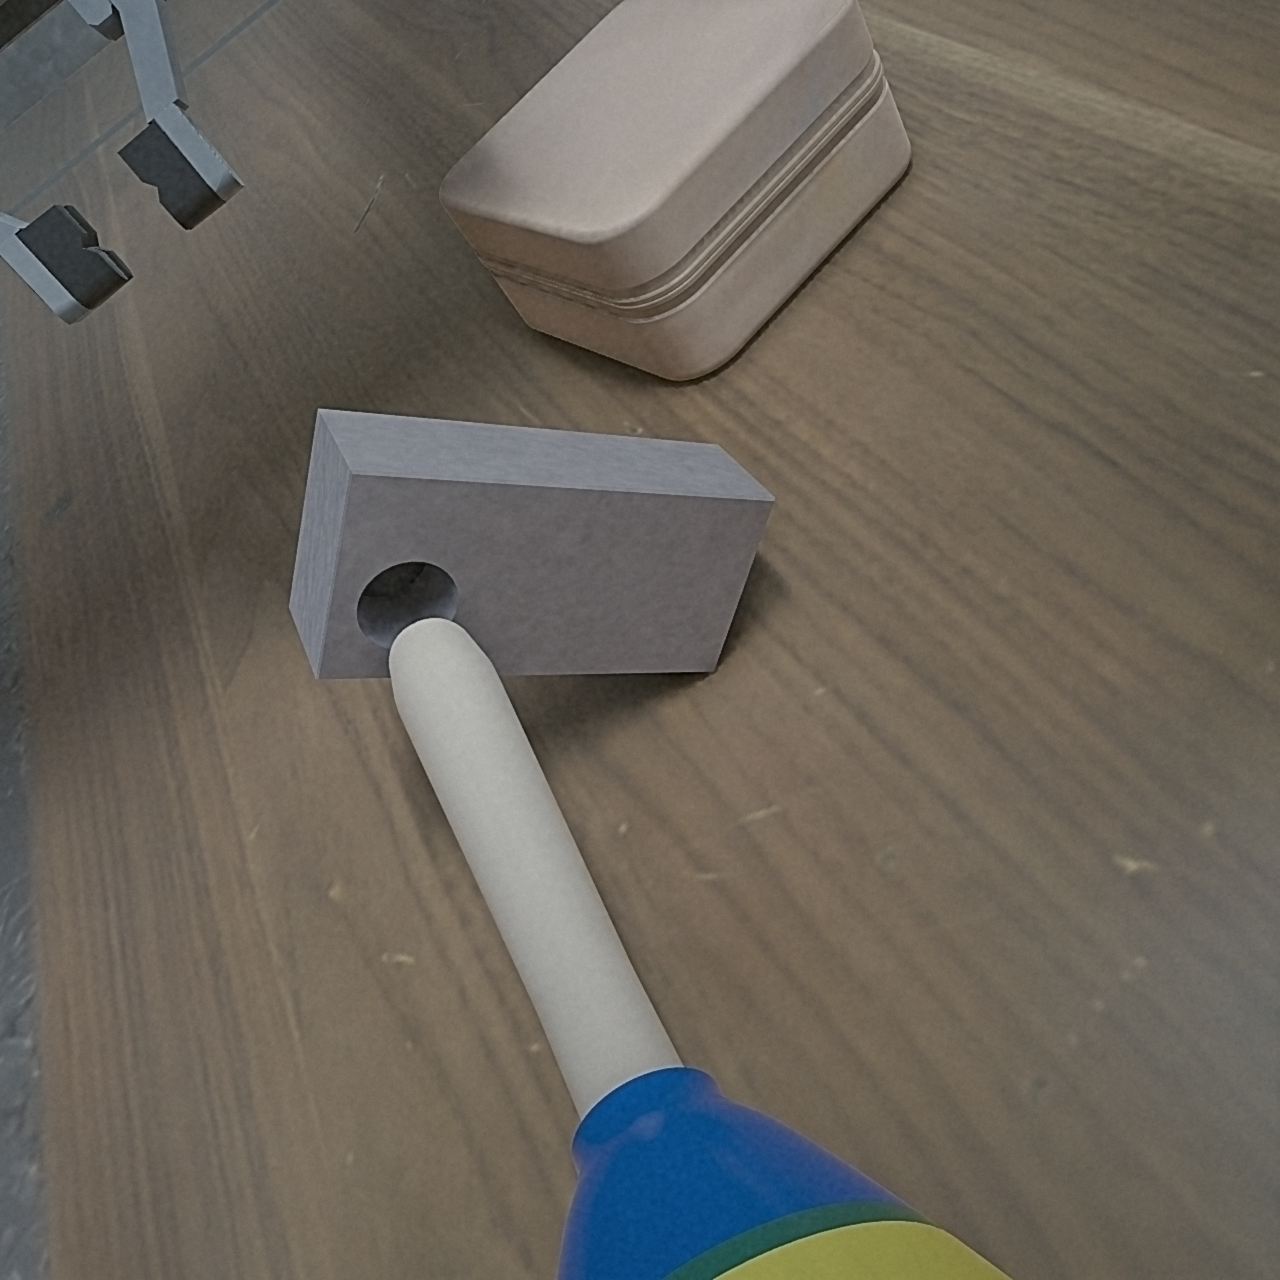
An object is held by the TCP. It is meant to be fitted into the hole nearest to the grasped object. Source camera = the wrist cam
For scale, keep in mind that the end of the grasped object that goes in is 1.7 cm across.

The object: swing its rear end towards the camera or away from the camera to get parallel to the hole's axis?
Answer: Away

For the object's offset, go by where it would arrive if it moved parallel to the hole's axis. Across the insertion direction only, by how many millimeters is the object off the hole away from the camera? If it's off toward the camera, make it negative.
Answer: +3.8 mm

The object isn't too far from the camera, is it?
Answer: Yes, it is.

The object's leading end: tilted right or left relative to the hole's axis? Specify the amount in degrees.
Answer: 2° right

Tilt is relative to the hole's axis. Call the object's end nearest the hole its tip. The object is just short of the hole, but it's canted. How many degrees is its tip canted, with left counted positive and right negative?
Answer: -2°

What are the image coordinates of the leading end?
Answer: (427, 648)

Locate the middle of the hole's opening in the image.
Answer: (408, 606)

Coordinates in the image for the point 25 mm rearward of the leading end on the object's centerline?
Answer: (463, 726)

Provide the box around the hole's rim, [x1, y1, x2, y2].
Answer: [356, 561, 458, 649]

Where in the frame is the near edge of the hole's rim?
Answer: (388, 567)

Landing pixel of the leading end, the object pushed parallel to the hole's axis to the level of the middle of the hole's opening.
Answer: (414, 622)
